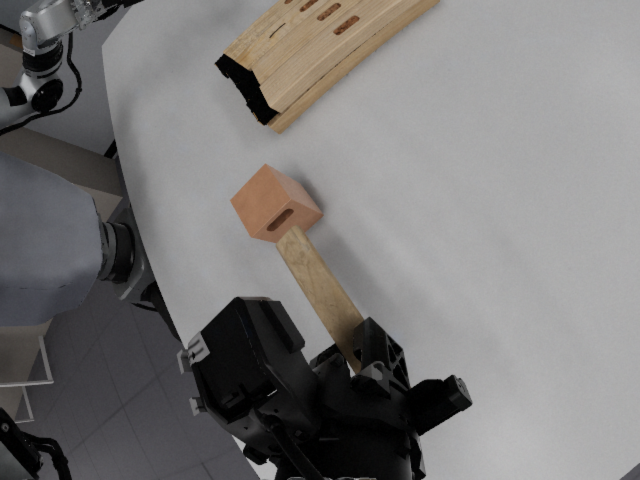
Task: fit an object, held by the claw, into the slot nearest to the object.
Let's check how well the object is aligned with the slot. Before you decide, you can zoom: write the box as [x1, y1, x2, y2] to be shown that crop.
[190, 160, 380, 350]
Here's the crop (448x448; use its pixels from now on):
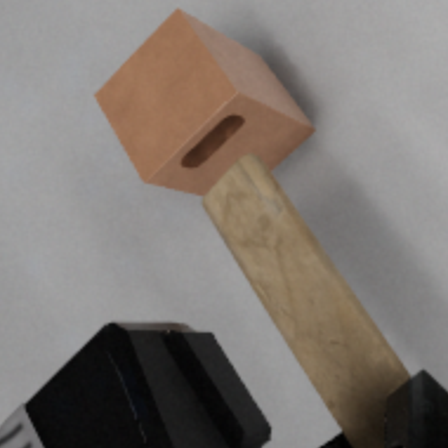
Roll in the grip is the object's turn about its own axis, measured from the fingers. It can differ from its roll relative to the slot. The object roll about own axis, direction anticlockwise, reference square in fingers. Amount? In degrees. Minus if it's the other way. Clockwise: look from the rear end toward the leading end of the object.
5.5
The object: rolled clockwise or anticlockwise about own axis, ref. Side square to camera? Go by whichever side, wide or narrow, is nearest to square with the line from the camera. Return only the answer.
anticlockwise
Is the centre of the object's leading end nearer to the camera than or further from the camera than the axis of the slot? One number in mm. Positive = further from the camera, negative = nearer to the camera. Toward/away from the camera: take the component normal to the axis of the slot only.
-5.4
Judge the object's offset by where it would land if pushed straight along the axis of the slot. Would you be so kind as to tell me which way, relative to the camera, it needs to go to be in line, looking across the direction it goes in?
Away from the camera
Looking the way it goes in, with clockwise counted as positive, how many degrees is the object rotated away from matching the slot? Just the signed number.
-6.3
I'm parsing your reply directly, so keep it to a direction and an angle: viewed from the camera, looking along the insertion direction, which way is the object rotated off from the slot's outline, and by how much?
counterclockwise 6.3°
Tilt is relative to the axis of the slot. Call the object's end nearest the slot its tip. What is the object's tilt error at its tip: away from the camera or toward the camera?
The tip is off by 4.6° away from the camera.
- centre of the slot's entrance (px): (212, 142)
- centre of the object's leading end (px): (229, 179)
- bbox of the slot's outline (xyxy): [180, 114, 244, 168]
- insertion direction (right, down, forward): [-0.54, -0.75, 0.38]
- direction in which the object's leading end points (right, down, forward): [-0.51, -0.73, 0.45]
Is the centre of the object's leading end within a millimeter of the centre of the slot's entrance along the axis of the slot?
no
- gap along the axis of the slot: 17.6 mm
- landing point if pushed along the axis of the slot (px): (203, 138)
